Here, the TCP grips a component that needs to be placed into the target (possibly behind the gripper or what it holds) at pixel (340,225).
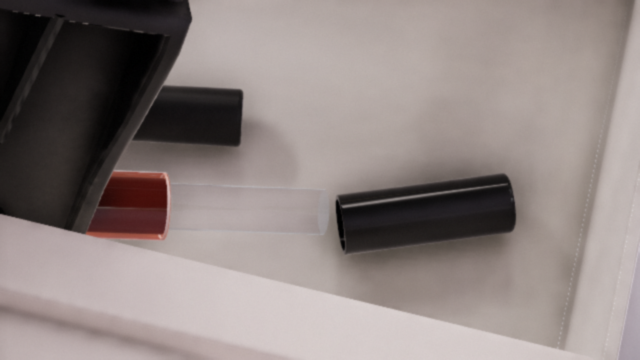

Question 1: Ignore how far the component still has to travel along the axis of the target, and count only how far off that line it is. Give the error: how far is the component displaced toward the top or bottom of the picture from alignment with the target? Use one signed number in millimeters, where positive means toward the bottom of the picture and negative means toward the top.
-3.4 mm
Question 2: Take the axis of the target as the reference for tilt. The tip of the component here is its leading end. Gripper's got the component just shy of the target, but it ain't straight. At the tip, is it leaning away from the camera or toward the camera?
Away
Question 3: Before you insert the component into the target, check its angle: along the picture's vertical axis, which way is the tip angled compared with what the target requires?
Down
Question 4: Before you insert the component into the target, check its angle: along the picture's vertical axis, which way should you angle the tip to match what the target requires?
Up
